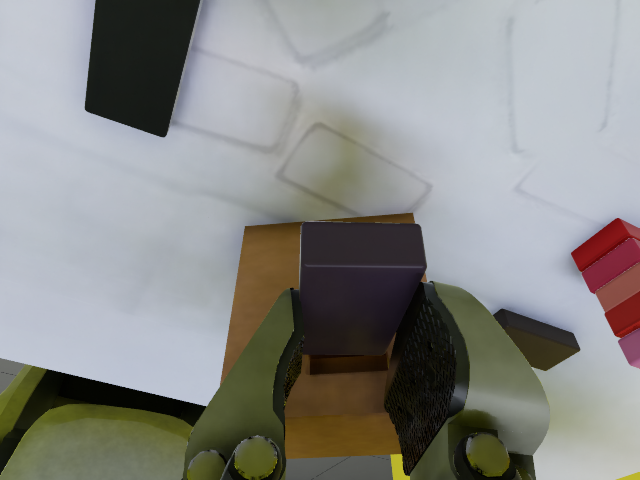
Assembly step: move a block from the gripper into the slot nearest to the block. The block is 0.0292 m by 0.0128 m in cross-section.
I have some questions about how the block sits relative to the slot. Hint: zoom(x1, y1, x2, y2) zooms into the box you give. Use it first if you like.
zoom(210, 140, 520, 450)
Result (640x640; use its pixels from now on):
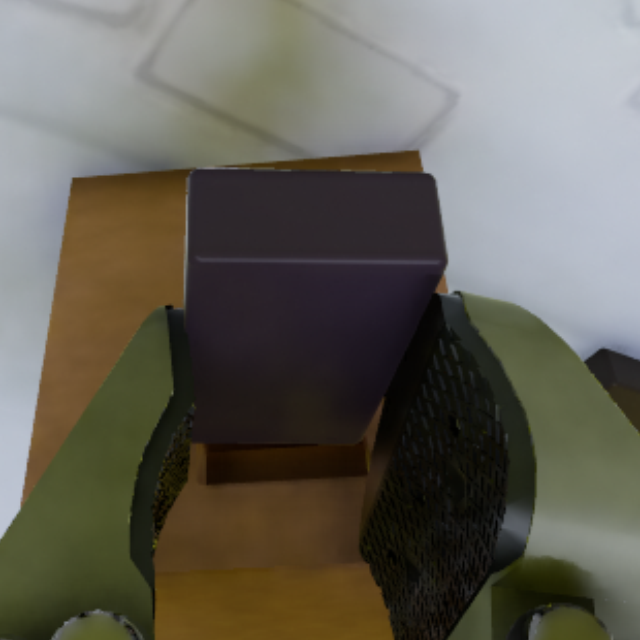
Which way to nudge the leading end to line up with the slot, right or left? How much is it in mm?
1.1 mm right
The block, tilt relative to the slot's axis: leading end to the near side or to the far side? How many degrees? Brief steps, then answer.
Leading end at (270, 408)
50 mm back along its center line: (306, 255)
If it were straight, that would be at (239, 192)
The difference has a component of 62.4 px to the near side
At about 5.86 px/mm, that's 62.4 / 5.86 = 10.6 mm
Its rear end leans asin(10.6 / 50) = 12° that way, so its leading end points to the far side
Answer: 12° to the far side
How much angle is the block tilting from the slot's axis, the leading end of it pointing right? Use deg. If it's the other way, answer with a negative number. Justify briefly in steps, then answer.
Leading end at (270, 408)
50 mm back along its center line: (306, 255)
If it were straight, that would be at (239, 192)
The difference has a component of 56.8 px right
At about 8.07 px/mm, that's 56.8 / 8.07 = 7.0 mm
Its rear end leans asin(7.0 / 50) = 8° that way, so its leading end points left
Answer: -8
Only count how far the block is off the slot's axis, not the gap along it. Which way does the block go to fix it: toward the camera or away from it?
Away from the camera, 3.8 mm.
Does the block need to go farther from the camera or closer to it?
Farther from the camera, by 3.8 mm.
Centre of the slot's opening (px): (281, 444)
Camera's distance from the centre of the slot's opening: 18.1 cm
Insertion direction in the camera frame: [0.11, 0.70, 0.71]
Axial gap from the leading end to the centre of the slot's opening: 18.0 mm
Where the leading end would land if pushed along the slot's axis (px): (277, 464)
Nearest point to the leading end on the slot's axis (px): (274, 387)
